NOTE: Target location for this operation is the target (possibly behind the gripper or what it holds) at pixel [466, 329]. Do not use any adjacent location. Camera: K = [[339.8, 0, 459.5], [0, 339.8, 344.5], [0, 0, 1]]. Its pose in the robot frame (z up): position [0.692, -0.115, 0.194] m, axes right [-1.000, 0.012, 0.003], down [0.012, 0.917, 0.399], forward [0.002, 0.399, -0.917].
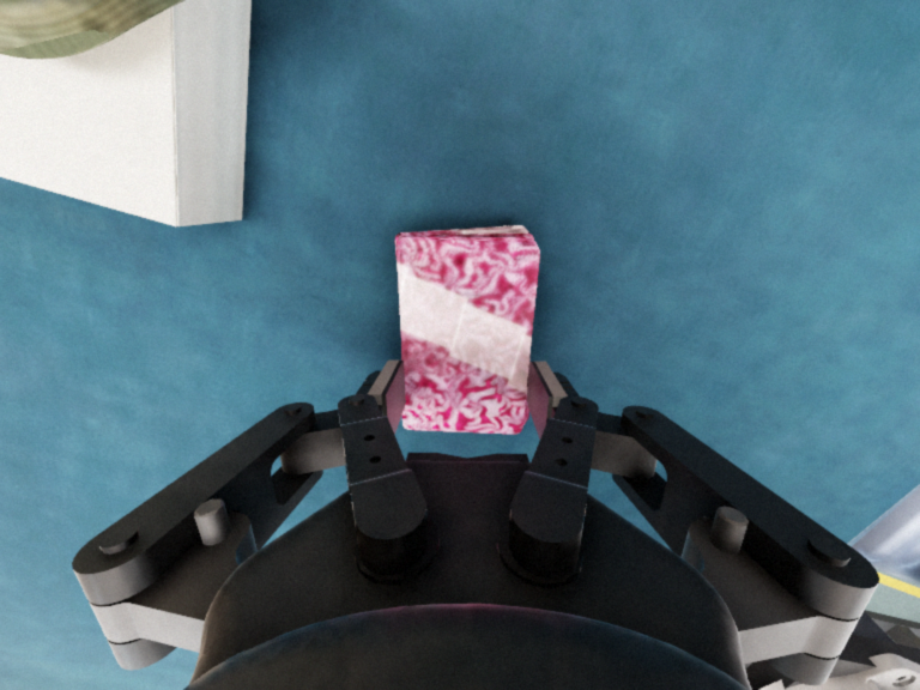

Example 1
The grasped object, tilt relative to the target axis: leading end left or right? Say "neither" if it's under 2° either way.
neither

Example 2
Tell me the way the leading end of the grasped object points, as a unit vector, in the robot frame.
[-0.02, 0.12, -0.99]

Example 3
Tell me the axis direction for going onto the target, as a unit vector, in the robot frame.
[0.00, 0.00, -1.00]

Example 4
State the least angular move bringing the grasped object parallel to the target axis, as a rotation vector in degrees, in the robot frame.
[-7, -1, 0]

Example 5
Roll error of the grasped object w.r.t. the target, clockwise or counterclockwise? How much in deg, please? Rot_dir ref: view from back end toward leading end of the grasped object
Clockwise, 0.2°

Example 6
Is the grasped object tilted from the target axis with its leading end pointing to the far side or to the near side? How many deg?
Far side, 6.8°

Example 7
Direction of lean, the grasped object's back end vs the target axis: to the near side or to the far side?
Near side
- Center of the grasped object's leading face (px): (466, 336)
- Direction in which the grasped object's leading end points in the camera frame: [0.02, -0.29, 0.96]
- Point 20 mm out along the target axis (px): (467, 346)
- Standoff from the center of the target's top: 7.8 mm
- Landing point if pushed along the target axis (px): (466, 330)
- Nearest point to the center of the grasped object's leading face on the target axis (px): (467, 336)
